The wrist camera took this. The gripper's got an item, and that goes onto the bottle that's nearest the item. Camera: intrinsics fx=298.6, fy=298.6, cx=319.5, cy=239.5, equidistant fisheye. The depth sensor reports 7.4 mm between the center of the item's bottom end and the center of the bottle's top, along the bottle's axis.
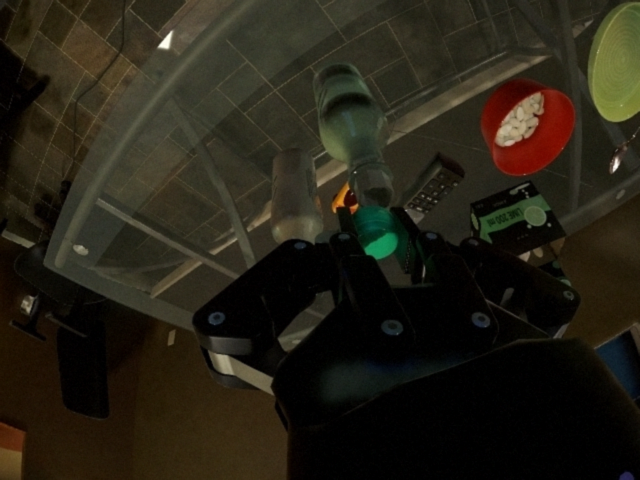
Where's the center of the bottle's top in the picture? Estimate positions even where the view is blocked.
(376, 198)
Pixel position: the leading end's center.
(370, 222)
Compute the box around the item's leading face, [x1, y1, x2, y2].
[346, 205, 393, 238]
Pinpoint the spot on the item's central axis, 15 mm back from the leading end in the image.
(374, 243)
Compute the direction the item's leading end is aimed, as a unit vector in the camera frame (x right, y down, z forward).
[-0.02, -0.75, 0.66]
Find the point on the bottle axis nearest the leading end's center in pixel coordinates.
(379, 208)
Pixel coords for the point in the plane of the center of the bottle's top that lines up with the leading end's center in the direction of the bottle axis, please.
(367, 213)
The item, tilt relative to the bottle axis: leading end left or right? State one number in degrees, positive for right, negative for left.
2.4
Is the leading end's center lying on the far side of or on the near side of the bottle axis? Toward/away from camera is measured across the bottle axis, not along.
Far side
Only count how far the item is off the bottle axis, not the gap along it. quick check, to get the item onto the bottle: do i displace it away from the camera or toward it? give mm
toward the camera, 9.4 mm
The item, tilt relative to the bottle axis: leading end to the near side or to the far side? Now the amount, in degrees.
Far side, 4.8°
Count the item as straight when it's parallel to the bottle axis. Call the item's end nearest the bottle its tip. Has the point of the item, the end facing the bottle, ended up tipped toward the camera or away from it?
Away from it
